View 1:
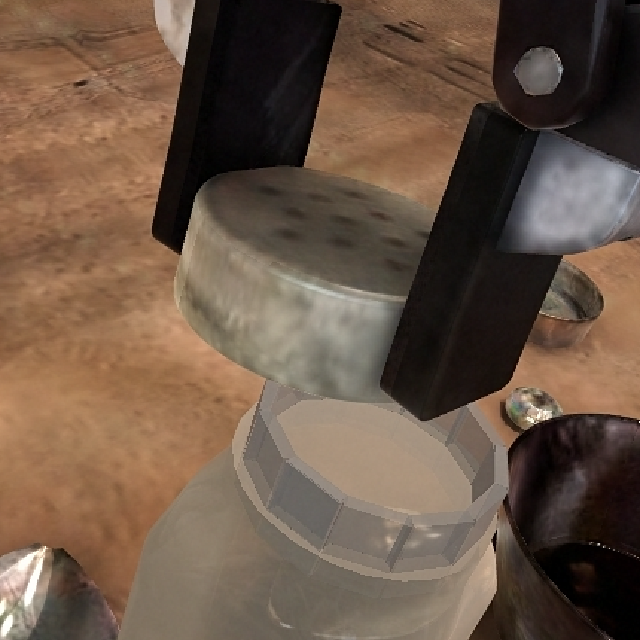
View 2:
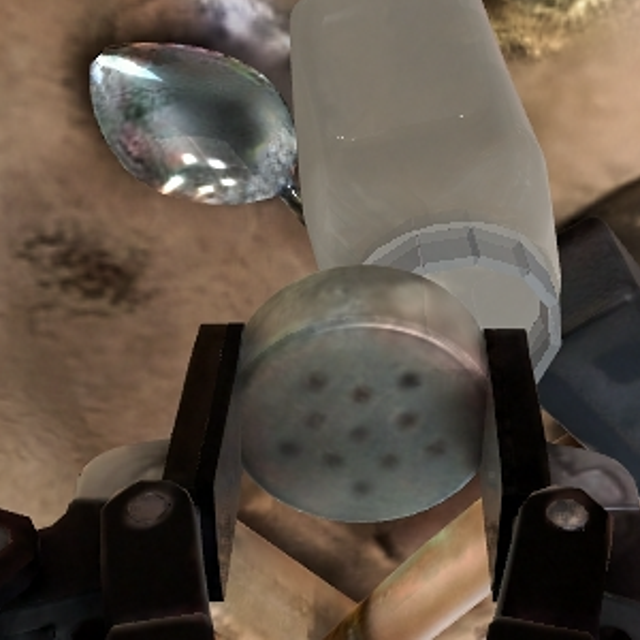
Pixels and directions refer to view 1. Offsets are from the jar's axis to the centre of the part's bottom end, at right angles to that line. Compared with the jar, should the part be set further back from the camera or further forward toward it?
Further forward
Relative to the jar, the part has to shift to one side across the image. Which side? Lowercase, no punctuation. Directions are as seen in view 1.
right
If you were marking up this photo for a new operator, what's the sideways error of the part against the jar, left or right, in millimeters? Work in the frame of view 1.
Left, 14.3 mm
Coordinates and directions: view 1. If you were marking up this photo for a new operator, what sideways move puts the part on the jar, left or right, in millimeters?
Right, 14.3 mm
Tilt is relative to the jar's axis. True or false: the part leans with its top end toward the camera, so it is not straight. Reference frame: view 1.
False
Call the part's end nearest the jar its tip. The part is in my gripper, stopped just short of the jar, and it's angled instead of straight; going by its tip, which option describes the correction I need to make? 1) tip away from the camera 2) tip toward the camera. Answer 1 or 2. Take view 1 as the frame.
1
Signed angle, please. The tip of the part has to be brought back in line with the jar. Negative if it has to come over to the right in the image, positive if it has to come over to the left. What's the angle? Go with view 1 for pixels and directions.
3°
